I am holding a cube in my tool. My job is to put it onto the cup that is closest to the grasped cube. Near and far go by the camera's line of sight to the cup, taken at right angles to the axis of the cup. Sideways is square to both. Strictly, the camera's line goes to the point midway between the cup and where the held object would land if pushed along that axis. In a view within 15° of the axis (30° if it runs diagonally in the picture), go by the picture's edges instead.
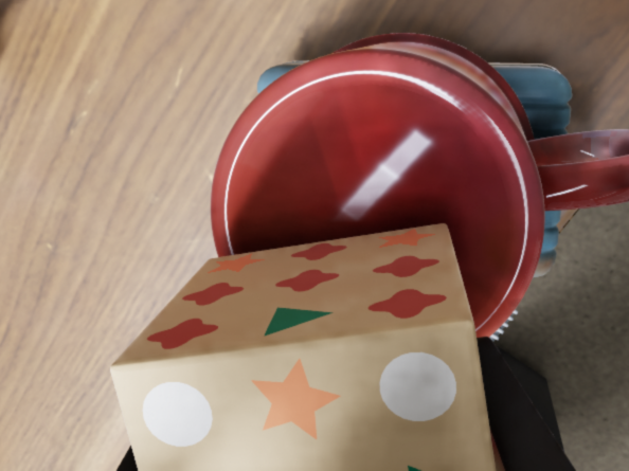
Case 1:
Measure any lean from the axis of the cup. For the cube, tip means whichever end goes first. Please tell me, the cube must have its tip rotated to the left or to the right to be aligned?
To the right.

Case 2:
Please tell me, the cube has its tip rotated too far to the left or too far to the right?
Too far to the left.

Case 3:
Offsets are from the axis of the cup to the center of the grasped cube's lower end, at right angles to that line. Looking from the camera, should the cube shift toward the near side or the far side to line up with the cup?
Near side

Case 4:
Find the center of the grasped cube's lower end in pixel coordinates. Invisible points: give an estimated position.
(345, 351)

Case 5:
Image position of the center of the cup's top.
(368, 223)

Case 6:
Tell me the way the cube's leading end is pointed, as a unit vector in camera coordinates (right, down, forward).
[0.12, -0.24, 0.96]

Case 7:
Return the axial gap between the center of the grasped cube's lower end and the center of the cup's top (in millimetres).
7.4 mm

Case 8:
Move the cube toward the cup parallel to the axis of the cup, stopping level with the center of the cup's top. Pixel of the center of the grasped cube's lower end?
(350, 339)

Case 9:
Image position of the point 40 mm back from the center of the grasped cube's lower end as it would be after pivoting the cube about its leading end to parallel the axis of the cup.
(308, 445)
